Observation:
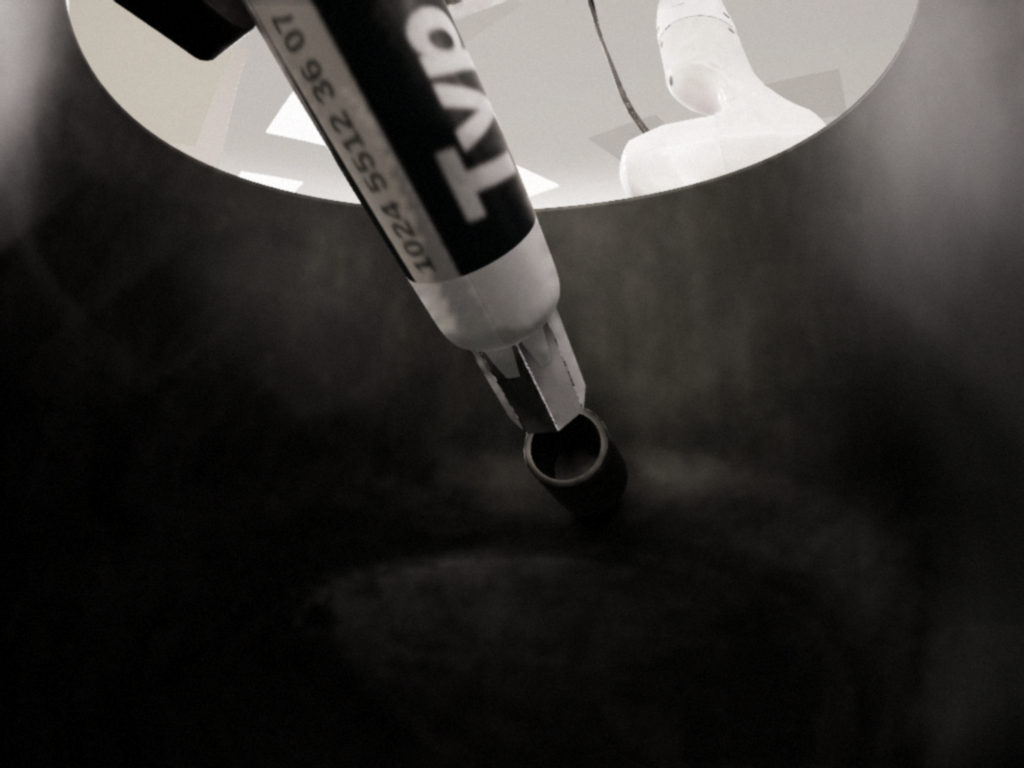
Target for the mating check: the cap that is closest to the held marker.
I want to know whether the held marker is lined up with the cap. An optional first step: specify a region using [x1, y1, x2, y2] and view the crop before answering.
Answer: [350, 150, 710, 510]
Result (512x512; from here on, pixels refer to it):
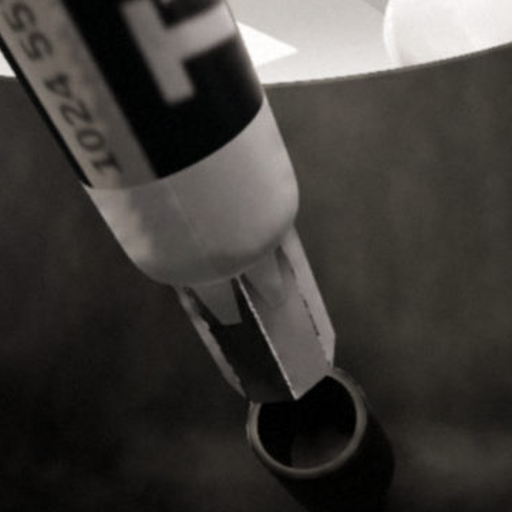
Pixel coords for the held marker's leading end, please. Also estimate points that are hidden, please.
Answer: x=280, y=357
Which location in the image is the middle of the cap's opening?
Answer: x=306, y=419
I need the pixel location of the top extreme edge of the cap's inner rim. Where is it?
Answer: x=303, y=372
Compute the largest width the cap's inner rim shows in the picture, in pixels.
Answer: 102 px
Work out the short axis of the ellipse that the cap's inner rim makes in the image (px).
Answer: 94 px
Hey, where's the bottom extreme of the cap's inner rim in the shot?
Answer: x=308, y=469
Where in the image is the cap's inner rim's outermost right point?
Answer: x=357, y=413
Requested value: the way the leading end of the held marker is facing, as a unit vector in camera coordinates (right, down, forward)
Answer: [0.36, 0.65, 0.67]
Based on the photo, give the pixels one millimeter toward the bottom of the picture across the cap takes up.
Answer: 7.4
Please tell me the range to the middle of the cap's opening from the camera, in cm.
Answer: 8.2 cm
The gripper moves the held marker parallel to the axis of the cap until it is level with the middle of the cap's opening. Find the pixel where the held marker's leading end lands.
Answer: x=307, y=397
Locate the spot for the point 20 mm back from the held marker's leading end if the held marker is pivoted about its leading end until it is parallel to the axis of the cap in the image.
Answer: x=219, y=265
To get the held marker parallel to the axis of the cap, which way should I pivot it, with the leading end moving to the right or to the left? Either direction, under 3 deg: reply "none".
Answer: none
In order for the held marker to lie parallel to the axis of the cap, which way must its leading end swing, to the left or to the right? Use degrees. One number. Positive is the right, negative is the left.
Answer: -2
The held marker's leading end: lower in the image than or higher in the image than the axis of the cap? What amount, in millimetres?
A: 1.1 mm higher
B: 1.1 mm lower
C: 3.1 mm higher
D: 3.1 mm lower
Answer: C
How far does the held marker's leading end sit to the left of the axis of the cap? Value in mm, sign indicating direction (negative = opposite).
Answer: -0.3
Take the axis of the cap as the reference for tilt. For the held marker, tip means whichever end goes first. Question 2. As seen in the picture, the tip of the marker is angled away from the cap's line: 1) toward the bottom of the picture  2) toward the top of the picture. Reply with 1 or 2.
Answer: 1
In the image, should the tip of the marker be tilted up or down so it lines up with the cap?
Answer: up
